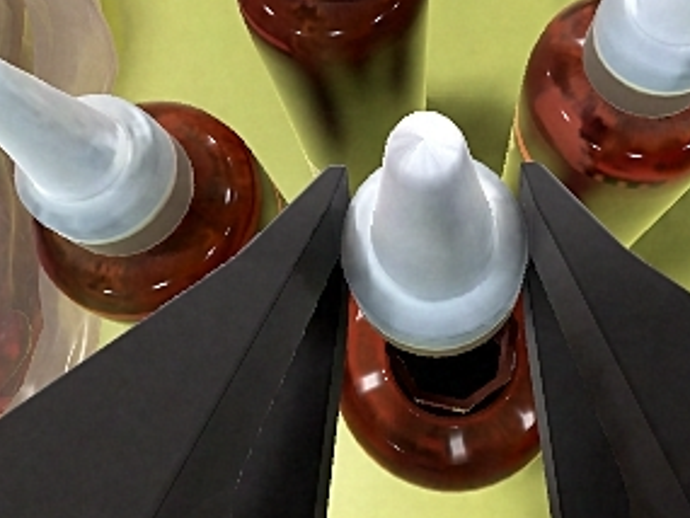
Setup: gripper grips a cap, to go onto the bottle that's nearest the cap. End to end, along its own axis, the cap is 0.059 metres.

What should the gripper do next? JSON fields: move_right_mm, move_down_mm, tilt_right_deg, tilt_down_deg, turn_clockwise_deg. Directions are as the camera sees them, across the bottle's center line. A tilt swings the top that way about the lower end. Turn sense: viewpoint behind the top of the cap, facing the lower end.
{"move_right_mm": 2.5, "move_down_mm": 10.2, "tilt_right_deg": 0, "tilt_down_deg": 0, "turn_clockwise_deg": 0}

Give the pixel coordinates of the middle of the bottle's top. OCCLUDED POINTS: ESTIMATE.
[452, 336]

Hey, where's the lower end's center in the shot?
[436, 268]

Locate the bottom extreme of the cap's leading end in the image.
[436, 358]

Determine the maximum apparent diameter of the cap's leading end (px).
171

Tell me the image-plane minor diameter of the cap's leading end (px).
168

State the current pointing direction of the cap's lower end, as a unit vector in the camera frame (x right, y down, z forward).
[0.03, 0.42, 0.91]

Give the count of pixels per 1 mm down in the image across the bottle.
6.3

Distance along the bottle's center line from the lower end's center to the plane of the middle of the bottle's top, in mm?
Can't tell exactly from nearly end-on: about 0 to 11 mm. A look from the side would help.

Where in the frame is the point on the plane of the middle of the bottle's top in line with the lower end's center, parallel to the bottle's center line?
[436, 274]
